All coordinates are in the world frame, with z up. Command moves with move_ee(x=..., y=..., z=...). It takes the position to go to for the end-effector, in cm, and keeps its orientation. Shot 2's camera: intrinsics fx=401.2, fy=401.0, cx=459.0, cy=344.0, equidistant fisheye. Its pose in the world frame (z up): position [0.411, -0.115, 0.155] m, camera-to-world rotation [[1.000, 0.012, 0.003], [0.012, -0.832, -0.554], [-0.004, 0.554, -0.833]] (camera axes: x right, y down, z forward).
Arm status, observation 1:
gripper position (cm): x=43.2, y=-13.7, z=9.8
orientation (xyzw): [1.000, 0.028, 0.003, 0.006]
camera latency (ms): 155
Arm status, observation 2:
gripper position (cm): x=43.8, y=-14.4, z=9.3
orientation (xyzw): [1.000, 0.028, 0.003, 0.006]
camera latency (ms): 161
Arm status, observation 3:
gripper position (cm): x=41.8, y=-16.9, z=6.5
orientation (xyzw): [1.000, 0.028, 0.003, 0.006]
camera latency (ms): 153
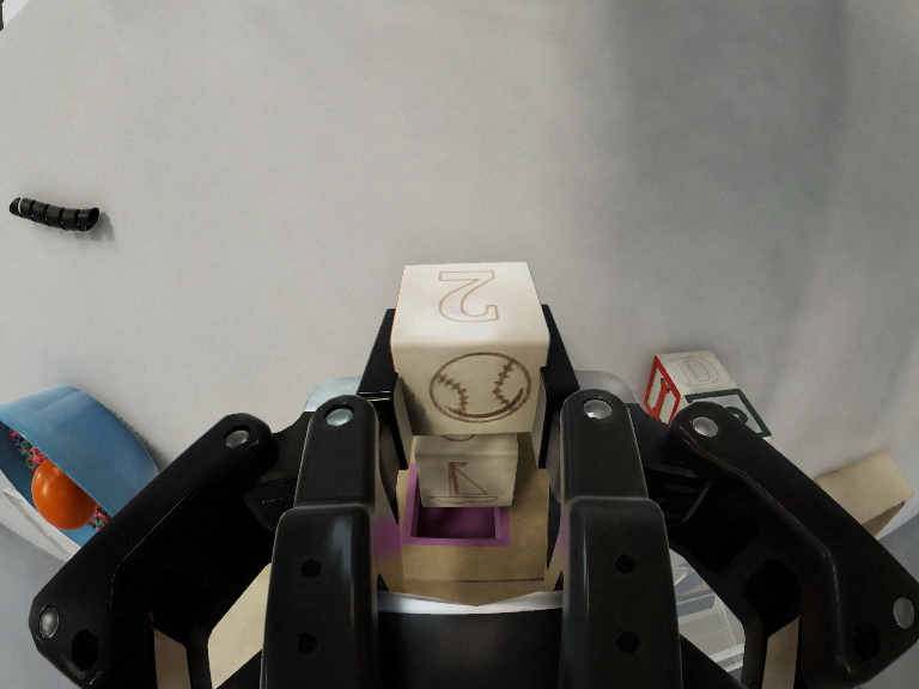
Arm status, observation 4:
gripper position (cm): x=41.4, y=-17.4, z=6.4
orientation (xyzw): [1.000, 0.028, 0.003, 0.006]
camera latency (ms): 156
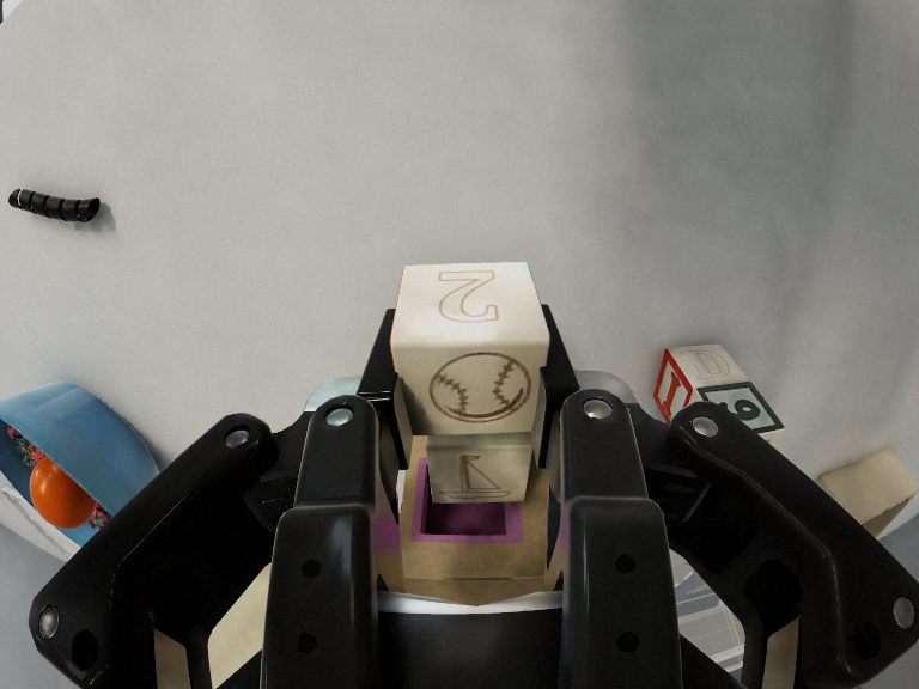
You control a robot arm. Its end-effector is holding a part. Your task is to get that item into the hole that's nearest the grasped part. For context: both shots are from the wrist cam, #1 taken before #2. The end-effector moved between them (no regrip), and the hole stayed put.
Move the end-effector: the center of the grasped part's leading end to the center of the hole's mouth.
move_ee(x=41.5, y=-22.6, z=6.2)
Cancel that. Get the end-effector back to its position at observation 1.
move_ee(x=43.2, y=-13.7, z=9.8)
